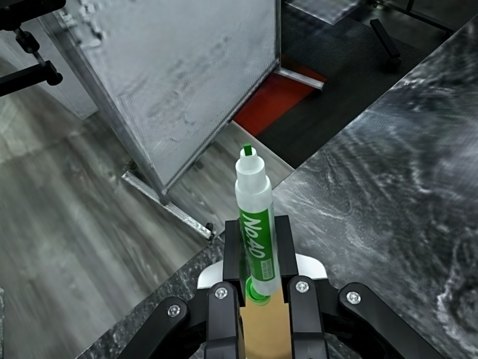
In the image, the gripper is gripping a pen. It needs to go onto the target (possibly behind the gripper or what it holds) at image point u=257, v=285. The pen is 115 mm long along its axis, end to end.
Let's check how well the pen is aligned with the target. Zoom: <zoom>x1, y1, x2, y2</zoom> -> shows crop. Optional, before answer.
<zoom>220, 250, 320, 350</zoom>
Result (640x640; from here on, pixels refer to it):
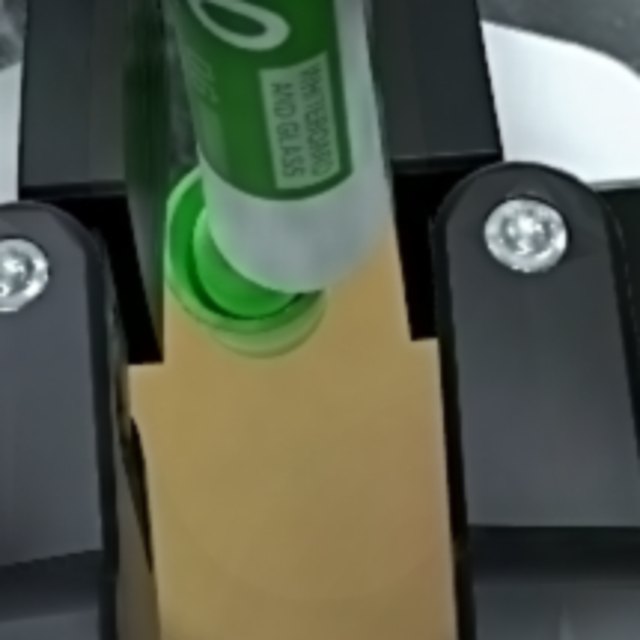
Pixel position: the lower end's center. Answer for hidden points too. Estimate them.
[297, 207]
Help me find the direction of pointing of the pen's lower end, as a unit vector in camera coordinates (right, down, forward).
[0.13, 0.70, 0.70]
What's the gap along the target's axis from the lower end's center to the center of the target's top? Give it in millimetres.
Can't tell exactly when looking along the axis: about 0 to 9 mm. A look from the side would settle it.
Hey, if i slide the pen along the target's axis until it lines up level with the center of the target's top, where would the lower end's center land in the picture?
[299, 216]
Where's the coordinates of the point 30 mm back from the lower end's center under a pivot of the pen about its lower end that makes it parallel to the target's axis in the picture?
[281, 121]
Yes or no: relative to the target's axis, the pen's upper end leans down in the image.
No
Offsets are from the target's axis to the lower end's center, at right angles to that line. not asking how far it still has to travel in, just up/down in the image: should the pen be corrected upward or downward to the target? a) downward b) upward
a
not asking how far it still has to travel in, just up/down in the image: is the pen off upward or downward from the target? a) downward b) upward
b
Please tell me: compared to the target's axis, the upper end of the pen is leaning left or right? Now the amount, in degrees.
Left, 1 degree
